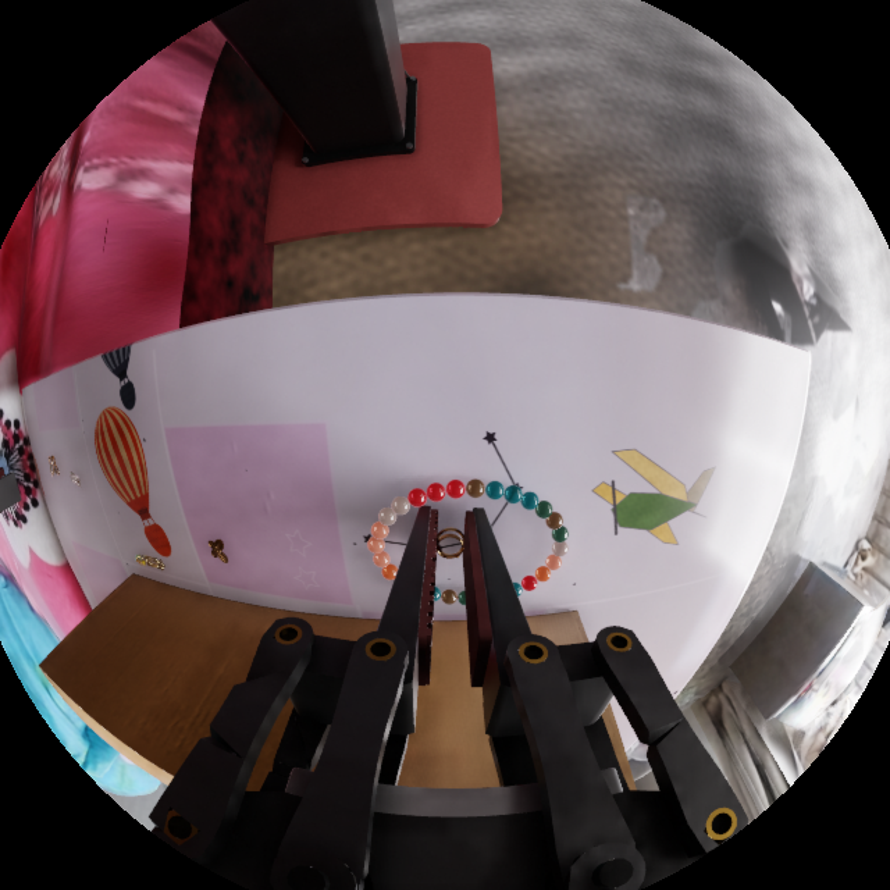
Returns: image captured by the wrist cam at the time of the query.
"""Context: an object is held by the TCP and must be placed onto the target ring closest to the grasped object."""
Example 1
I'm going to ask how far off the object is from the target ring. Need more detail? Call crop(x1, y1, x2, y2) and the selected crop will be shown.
crop(390, 460, 530, 600)
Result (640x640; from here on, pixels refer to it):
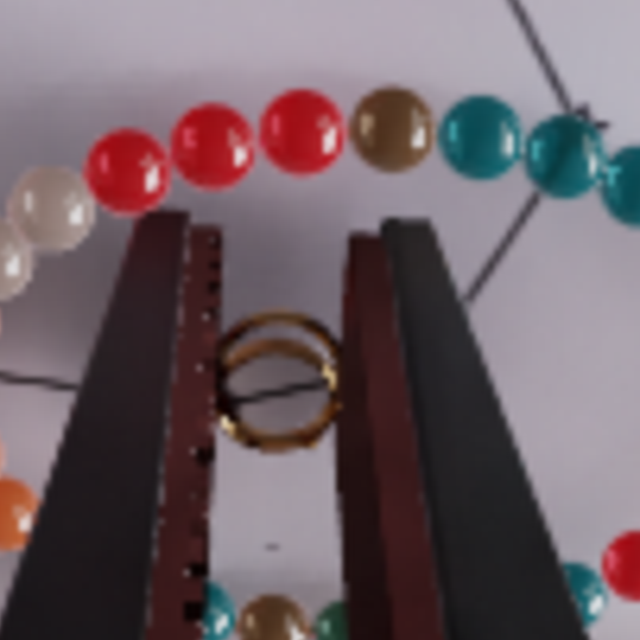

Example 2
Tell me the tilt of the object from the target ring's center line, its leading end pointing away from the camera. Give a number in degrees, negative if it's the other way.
+22

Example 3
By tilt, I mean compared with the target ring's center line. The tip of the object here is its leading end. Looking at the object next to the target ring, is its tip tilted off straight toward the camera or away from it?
Its tip is tilted off away from the camera.

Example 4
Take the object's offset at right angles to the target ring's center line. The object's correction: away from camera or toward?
Away from the camera.

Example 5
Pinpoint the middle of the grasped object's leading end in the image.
(274, 377)

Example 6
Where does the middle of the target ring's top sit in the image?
(278, 406)

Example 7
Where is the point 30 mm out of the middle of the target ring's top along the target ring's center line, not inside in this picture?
(282, 614)

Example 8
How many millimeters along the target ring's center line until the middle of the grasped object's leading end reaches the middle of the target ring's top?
4.9 mm

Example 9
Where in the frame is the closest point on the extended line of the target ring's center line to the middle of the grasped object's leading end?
(278, 435)

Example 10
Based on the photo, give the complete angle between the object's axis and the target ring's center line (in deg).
22
